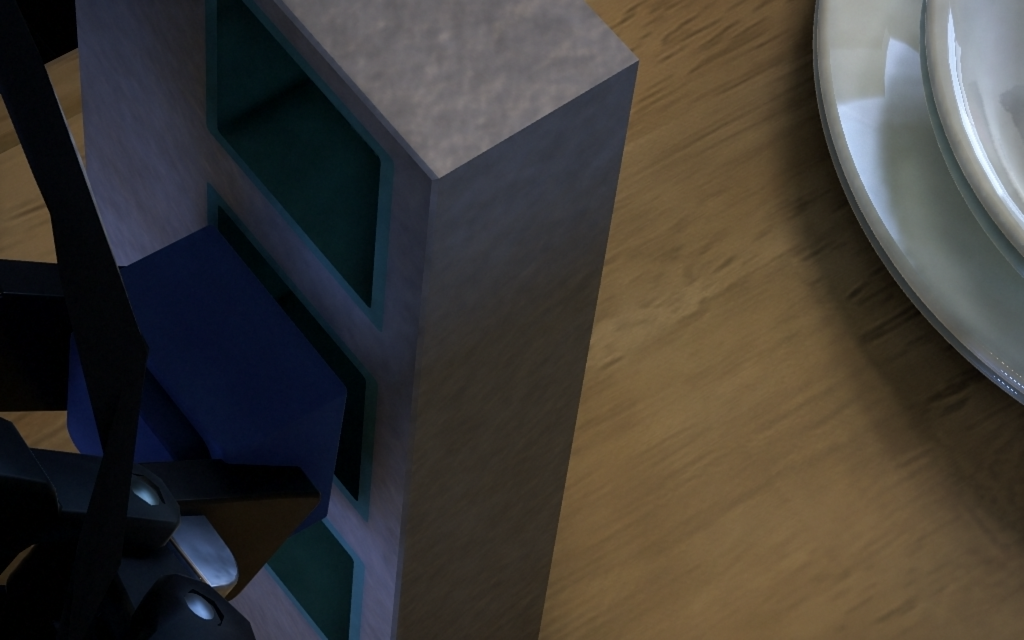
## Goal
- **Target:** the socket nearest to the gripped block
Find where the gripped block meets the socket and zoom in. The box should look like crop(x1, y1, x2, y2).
crop(150, 50, 740, 640)
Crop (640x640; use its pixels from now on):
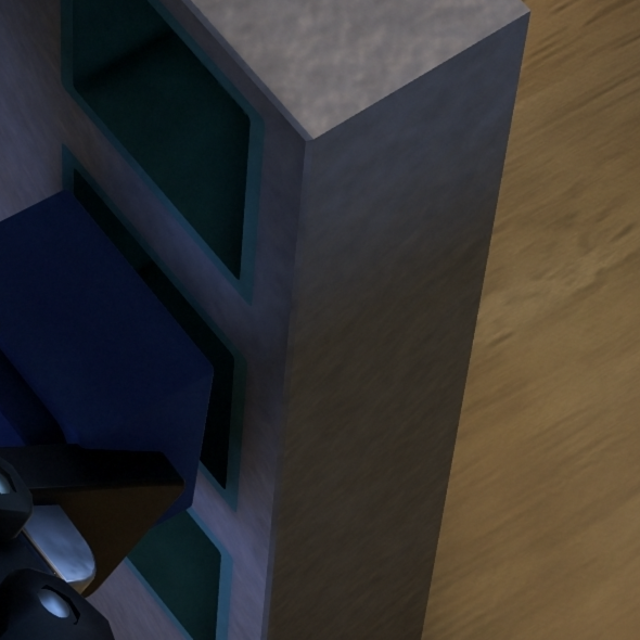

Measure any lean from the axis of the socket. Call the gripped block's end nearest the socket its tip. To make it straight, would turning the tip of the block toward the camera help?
Yes

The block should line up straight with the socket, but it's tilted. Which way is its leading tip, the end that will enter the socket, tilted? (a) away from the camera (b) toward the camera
a

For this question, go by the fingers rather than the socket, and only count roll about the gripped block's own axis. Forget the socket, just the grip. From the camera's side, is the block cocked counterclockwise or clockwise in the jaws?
counterclockwise

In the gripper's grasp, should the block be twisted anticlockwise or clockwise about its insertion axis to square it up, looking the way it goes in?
Clockwise

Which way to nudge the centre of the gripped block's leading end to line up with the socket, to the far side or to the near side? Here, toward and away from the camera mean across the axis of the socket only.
Near side

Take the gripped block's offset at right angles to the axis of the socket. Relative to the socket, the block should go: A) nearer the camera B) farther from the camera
A

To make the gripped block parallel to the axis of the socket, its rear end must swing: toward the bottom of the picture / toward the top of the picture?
Down

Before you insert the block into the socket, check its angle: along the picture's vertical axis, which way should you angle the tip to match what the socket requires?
Up
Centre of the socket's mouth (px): [150, 331]
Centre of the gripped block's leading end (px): [131, 348]
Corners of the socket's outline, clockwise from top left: [73, 166], [234, 357], [225, 491], [74, 308]
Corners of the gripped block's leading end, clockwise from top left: [67, 185], [216, 367], [193, 507], [53, 330]
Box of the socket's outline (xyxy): [73, 166, 234, 491]
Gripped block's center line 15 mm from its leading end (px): [30, 402]
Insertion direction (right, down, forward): [0.79, -0.49, 0.37]
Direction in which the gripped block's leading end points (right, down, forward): [0.79, -0.43, 0.43]
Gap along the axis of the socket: 2.8 mm
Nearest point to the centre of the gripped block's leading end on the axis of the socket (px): [132, 342]
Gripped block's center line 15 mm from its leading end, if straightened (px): [31, 409]
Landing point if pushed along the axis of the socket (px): [150, 337]
